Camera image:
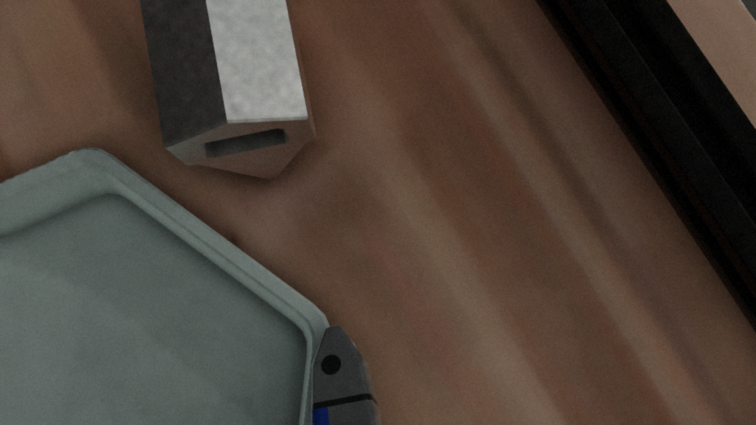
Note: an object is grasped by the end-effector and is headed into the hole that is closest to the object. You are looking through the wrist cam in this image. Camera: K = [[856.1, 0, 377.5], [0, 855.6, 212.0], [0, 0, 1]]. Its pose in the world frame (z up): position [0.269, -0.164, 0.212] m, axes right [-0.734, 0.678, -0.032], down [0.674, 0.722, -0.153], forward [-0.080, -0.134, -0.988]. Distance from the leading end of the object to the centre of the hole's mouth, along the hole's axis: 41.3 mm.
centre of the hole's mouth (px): (244, 143)
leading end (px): (336, 330)
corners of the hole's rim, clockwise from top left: (193, 145), (282, 127), (291, 142), (208, 158)
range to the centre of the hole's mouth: 18.0 cm
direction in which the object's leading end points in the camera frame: [-0.13, -0.88, 0.46]
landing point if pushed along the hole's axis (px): (298, 133)
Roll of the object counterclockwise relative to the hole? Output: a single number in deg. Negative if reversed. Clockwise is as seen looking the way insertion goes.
7
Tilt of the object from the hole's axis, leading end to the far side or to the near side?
far side
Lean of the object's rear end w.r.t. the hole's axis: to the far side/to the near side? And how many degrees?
18° to the near side
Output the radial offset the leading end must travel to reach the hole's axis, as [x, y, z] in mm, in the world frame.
[9.8, -6.0, 1.0]
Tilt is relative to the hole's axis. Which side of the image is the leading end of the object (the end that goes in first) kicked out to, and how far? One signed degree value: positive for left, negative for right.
-5°
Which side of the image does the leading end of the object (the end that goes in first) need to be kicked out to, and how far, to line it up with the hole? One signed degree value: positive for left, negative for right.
5°
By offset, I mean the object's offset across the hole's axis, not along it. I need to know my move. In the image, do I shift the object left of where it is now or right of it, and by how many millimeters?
Left of it, 11.5 mm
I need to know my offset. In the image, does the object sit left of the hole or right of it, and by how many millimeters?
Right of it, 11.5 mm
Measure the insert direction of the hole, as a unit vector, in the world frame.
[-0.52, -0.85, 0.00]
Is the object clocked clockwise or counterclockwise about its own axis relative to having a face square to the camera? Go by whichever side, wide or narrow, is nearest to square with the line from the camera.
counterclockwise
